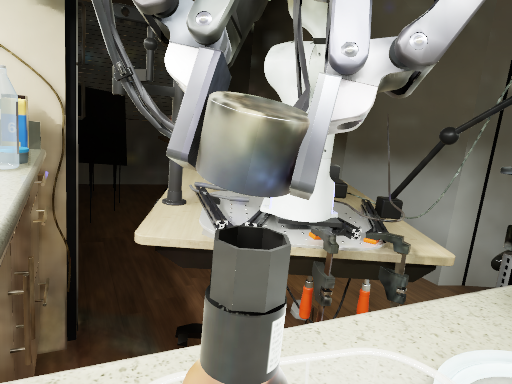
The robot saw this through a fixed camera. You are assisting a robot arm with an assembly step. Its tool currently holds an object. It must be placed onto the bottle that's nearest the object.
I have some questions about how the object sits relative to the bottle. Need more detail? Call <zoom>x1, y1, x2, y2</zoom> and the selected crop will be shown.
<zoom>120, 50, 380, 310</zoom>
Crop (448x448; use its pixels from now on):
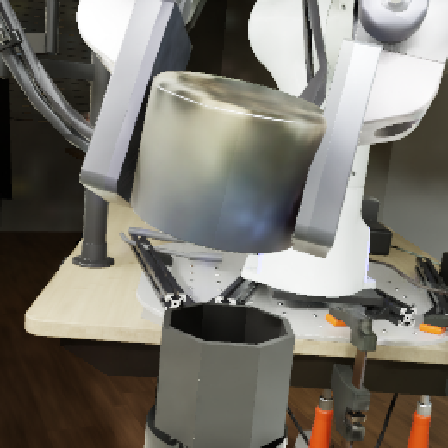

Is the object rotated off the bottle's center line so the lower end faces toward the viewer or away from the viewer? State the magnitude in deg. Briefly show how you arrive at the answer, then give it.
If it were straight, the object would be seen about 81° from end-on
It's seen about 70° from end-on
Its tail end leans 81 - 70 = 11° toward the viewer, so its lower end points away from the viewer
Answer: Away, 11°
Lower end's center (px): (215, 218)
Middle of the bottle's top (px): (227, 322)
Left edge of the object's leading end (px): (130, 200)
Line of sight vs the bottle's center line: 72°
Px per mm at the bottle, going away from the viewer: 1.6
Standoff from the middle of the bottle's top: 21.5 mm
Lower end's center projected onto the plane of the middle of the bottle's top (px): (206, 322)
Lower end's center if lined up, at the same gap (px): (237, 219)
